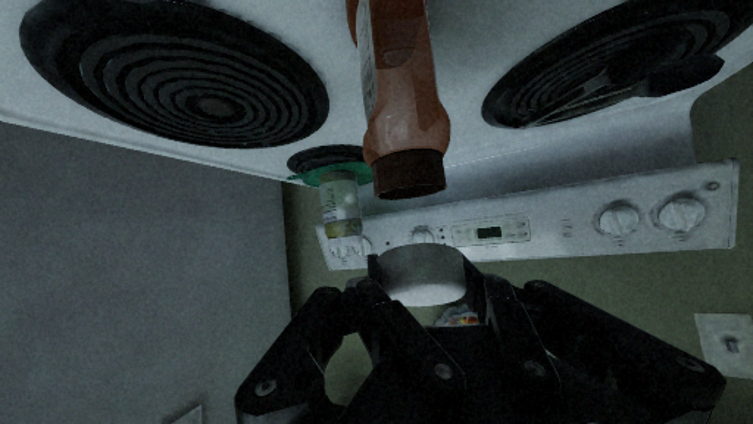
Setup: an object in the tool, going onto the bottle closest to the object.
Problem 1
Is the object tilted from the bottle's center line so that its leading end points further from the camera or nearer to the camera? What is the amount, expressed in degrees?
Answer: further, 26 degrees
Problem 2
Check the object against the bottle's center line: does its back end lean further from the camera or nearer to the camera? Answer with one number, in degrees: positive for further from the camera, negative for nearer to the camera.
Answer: -26
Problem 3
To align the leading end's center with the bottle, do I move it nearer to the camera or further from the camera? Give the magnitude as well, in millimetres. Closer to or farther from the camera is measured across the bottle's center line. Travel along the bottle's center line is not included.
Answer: Hard to tell from this view: probably between 17 mm nearer and 7 mm further. I'd look again from closer, or from another side.
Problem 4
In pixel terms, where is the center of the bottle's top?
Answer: [410, 193]
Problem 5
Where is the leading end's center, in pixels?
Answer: [418, 260]
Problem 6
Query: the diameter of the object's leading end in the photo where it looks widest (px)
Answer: 86 px
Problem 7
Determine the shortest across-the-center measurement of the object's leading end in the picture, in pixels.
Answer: 31 px
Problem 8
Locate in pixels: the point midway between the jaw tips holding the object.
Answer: [413, 263]
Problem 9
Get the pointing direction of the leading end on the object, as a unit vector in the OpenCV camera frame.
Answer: [-0.02, -0.84, 0.53]
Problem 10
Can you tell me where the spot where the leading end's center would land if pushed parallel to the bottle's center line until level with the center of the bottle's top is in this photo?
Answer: [409, 193]
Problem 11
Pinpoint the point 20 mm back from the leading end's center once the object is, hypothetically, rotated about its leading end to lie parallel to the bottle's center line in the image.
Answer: [422, 292]
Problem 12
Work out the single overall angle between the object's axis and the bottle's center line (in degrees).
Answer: 26 degrees
